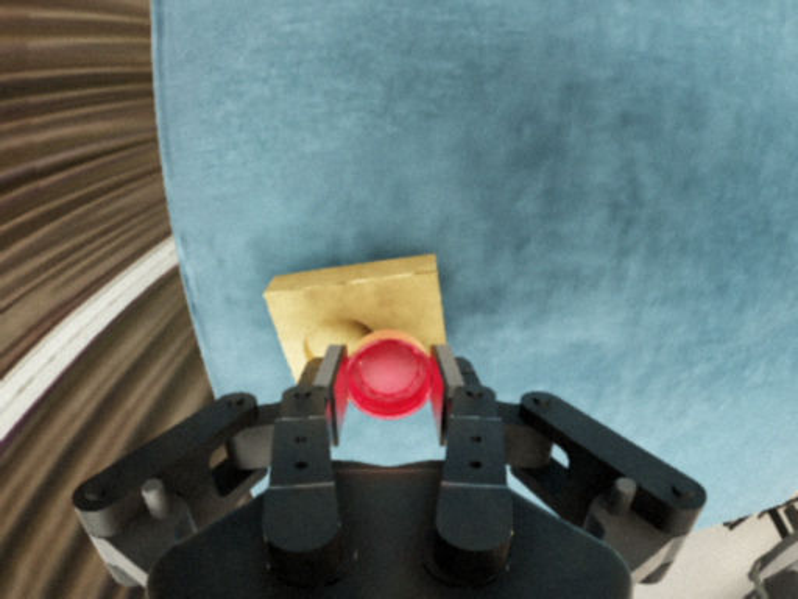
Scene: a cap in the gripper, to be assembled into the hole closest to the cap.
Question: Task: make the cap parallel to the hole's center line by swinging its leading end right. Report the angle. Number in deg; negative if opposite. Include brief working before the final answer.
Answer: Leading end at (388, 367)
10 mm back along its center line: (389, 378)
If it were straight, that would be at (387, 384)
The difference has a component of 0.8 px right
At about 2.73 px/mm, that's 0.8 / 2.73 = 0.3 mm
Its tail end leans asin(0.3 / 10) = 2° that way, so its leading end points left
So: 2
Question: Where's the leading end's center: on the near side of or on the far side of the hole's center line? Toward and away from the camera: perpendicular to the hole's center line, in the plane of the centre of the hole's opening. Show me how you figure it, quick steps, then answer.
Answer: Leading end at (388, 367), hole at (342, 352)
Gap along the axis ≈ 19.1 mm
Pushed straight in, it lands at (391, 339)
Its miss has a component of 21.2 px to the near side
Scale that way ≈ 1.87 px/mm
Offset = 21.2 / 1.87 = 11.3 mm
So: near side
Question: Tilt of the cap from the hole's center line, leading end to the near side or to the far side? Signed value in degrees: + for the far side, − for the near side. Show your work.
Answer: Leading end at (388, 367)
10 mm back along its center line: (389, 378)
If it were straight, that would be at (387, 384)
The difference has a component of 5.1 px to the near side
At about 2.08 px/mm, that's 5.1 / 2.08 = 2.5 mm
Its tail end leans asin(2.5 / 10) = 14° that way, so its leading end points to the far side
So: 14
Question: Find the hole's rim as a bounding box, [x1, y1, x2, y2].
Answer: [303, 317, 383, 382]
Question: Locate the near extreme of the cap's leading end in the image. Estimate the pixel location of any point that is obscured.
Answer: (396, 328)
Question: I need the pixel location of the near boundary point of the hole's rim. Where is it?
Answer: (347, 318)
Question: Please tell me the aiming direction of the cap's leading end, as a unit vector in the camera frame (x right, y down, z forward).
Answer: [-0.04, -0.27, 0.96]
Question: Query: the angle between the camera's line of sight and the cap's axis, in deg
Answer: 25
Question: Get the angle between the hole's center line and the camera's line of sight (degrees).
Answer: 38
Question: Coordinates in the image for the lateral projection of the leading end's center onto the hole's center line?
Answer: (335, 380)
